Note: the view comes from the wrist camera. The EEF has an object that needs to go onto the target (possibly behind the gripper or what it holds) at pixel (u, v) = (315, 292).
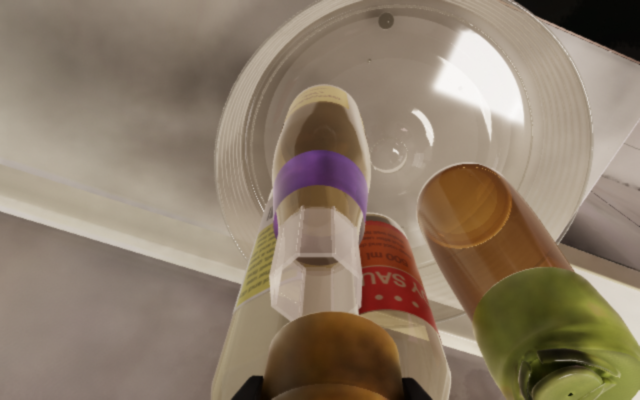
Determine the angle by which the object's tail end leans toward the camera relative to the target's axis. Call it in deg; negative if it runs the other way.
-5.1
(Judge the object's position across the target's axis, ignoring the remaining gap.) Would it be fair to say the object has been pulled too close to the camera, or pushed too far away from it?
pushed
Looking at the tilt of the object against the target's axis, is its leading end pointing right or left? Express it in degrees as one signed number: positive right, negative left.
1.0
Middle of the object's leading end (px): (333,356)
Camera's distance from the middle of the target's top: 12.6 cm
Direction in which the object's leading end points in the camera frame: [0.04, -0.51, 0.86]
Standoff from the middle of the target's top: 16.5 mm
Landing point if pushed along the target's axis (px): (332,314)
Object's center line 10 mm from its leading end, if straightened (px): (333,388)
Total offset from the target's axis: 9.6 mm
